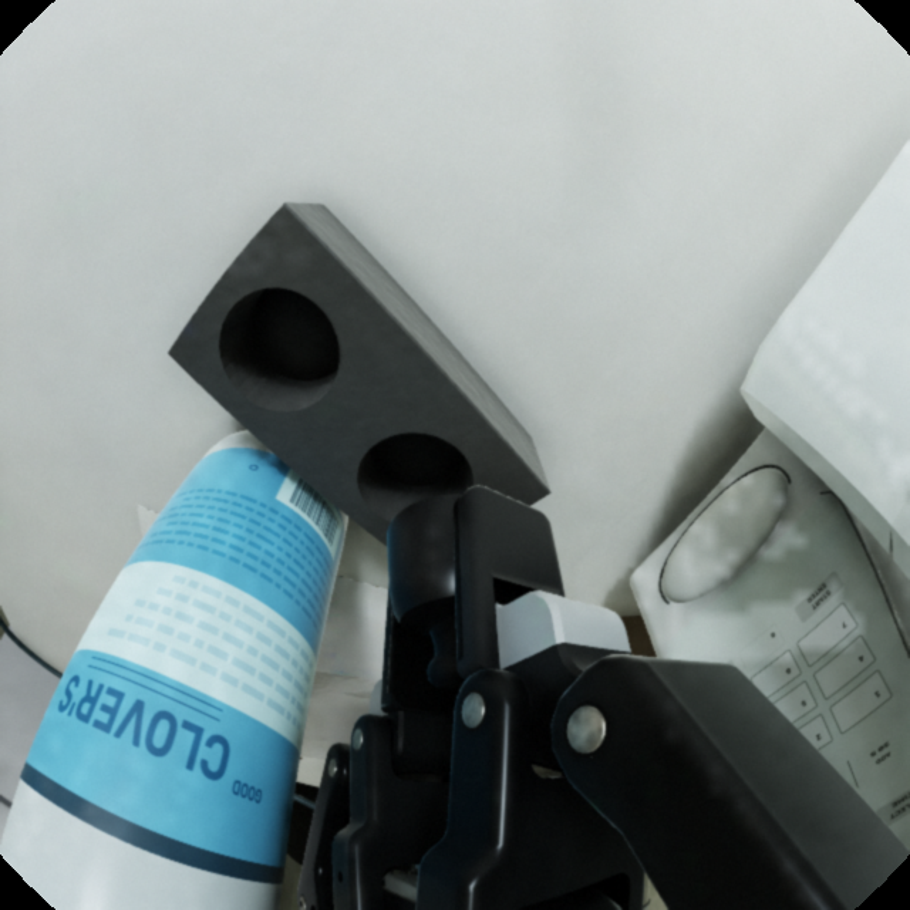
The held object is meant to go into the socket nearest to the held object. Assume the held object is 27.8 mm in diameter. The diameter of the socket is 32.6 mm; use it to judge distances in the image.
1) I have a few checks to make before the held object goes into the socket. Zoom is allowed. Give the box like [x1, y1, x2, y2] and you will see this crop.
[280, 350, 570, 640]
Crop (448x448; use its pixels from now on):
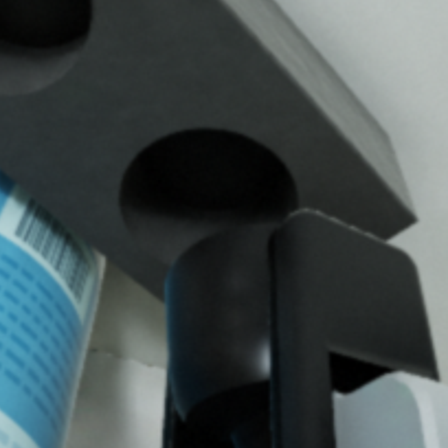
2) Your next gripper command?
Tilt the held object's back end 7 deg left and 15 deg to the near side, pivoting on its leading end. Shift the held object 8.3 mm left and 3.7 mm to the far side. Then push it straight in.
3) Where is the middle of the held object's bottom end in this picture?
(256, 275)
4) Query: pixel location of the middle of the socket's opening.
(208, 207)
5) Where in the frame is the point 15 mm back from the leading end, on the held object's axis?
(269, 365)
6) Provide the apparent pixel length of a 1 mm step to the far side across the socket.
4.4
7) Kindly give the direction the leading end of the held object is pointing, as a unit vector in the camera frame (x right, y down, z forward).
[-0.13, -0.73, 0.67]
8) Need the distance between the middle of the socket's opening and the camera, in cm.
11.7 cm
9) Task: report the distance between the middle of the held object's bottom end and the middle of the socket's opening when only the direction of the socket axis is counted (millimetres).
21.7 mm
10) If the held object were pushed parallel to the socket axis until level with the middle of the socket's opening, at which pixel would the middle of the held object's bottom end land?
(255, 192)
